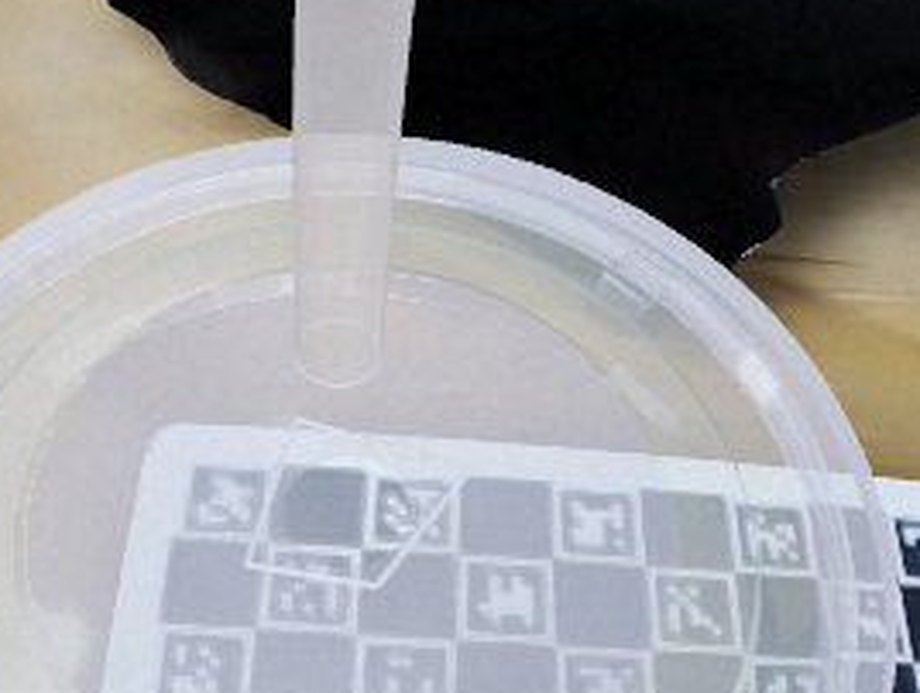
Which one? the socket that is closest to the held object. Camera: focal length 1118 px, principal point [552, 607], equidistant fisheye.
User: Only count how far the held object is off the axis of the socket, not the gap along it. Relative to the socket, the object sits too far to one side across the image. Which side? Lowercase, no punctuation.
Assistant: left
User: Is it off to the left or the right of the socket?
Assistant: left
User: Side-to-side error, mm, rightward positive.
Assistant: -1 mm
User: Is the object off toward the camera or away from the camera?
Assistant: toward the camera
